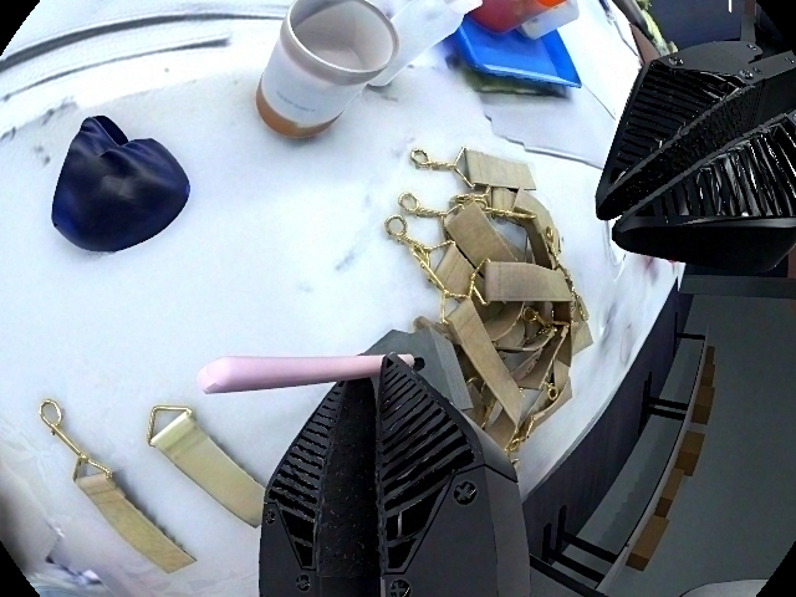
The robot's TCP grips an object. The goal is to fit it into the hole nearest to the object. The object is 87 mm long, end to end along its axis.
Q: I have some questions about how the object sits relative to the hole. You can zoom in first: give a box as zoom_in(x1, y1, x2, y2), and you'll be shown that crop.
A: zoom_in(350, 300, 480, 430)
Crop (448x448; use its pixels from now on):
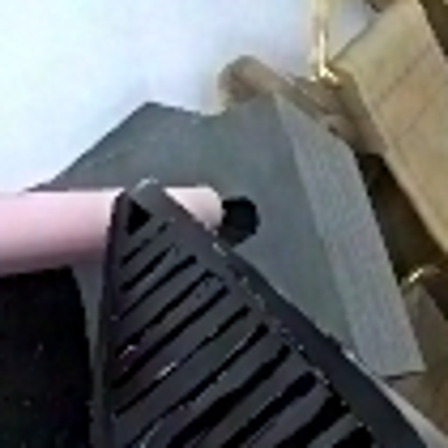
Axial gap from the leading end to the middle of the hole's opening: 16.8 mm
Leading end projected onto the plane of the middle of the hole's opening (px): [230, 234]
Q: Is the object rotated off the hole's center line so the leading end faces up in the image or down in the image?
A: Up
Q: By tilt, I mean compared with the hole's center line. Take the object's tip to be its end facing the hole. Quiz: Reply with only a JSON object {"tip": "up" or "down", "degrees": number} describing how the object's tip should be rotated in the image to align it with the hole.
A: {"tip": "down", "degrees": 9}
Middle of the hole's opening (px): [214, 228]
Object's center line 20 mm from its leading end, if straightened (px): [111, 198]
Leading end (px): [183, 220]
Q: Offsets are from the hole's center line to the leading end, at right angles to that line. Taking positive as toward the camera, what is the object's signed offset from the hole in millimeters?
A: +2.4 mm
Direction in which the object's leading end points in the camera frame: [0.43, 0.14, 0.89]
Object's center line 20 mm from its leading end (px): [102, 228]
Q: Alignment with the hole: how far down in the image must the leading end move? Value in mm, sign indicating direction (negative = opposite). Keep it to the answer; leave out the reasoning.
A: -0.1
